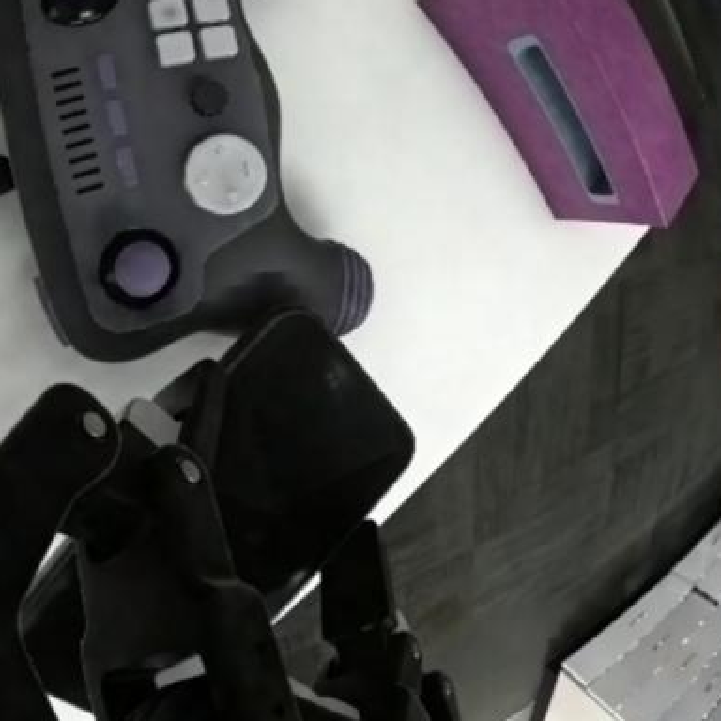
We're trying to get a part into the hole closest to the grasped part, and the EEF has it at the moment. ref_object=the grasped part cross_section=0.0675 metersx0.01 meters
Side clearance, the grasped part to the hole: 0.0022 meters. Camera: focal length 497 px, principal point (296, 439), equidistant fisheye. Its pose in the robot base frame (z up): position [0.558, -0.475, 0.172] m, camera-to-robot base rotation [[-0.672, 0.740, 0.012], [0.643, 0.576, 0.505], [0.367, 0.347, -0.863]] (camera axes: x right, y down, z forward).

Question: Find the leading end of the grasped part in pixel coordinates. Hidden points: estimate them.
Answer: (362, 373)
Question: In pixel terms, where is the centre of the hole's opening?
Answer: (568, 124)
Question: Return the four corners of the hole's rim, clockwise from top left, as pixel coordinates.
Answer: (511, 52), (538, 44), (615, 195), (589, 194)
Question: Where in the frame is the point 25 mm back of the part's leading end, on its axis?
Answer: (306, 436)
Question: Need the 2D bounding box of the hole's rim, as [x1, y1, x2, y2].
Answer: [511, 44, 615, 195]
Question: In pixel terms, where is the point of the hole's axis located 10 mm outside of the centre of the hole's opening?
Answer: (557, 135)
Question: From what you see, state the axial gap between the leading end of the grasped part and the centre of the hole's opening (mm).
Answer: 138.8
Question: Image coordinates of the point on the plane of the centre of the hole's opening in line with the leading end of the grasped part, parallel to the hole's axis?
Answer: (587, 124)
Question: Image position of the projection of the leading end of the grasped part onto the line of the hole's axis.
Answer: (345, 364)
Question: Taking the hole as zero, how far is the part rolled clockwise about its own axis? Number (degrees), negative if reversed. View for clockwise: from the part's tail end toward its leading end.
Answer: -0.5
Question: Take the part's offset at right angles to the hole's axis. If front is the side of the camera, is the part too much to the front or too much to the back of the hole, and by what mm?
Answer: Too much to the front, 7.4 mm.
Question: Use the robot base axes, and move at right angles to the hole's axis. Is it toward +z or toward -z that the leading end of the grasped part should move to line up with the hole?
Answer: -z
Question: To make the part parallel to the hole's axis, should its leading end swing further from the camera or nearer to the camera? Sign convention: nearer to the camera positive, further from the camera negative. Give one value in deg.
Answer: 6.1
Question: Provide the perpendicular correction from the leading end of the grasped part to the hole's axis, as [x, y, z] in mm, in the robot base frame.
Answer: [0.0, -1.2, -9.2]
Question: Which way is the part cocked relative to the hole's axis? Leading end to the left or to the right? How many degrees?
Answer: 0.7° left
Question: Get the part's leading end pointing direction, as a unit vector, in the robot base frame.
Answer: [-0.99, 0.04, -0.10]
